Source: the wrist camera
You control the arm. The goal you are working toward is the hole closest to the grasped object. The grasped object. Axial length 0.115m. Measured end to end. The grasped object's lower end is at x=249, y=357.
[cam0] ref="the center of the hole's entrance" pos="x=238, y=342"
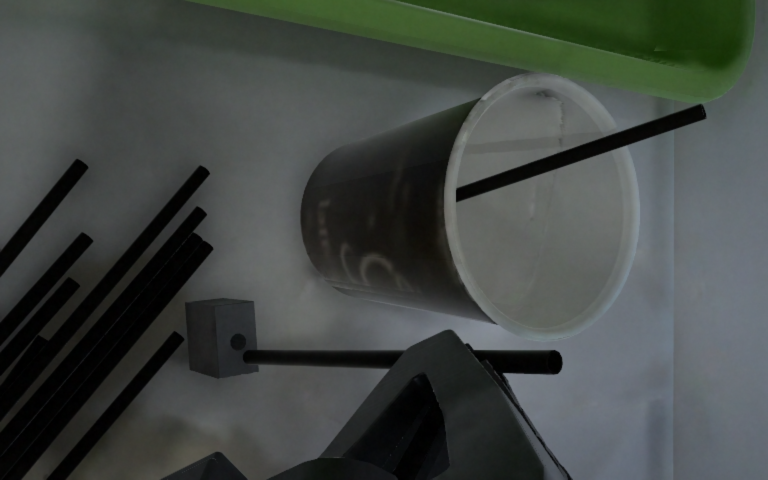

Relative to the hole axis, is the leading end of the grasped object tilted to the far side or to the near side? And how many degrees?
1 degree to the near side
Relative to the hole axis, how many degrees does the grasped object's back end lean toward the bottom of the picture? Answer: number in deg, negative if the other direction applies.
-6
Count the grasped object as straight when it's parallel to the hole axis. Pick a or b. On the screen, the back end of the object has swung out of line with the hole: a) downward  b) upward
b
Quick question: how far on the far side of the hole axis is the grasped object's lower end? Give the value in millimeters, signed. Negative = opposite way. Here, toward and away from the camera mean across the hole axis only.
+4
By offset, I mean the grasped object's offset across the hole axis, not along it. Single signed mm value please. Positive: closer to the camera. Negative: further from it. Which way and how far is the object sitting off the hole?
-4
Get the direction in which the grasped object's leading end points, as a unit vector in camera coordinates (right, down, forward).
[-0.59, 0.11, 0.80]
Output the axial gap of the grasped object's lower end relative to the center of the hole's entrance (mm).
0
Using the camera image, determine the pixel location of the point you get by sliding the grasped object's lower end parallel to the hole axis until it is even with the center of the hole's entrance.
x=249, y=357
